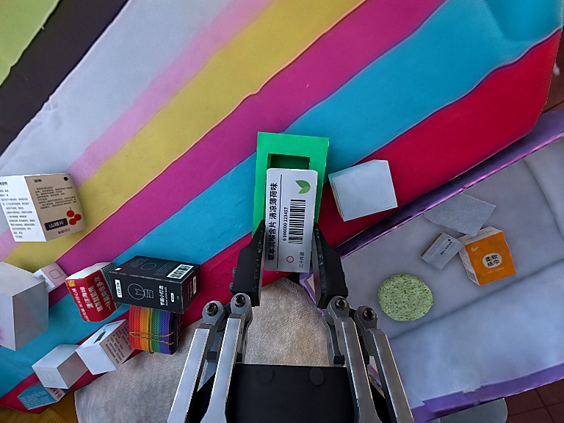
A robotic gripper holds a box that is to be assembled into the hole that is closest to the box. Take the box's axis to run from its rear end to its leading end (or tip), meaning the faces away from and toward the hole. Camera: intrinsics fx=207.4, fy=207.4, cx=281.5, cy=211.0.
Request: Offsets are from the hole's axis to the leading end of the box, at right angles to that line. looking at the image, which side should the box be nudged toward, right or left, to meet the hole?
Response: left
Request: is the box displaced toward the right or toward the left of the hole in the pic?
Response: toward the right
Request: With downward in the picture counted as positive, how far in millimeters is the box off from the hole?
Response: +9.9 mm
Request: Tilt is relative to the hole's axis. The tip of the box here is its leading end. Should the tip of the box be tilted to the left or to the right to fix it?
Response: The tip should be tilted to the right.
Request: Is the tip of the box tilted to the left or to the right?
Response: The tip is tilted to the left.
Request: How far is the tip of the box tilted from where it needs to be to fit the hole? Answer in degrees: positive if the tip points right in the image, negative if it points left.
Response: -5.4°
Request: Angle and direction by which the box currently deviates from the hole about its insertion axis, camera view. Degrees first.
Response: 2.9° counterclockwise
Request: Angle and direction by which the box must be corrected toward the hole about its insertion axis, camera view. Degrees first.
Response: 2.9° clockwise
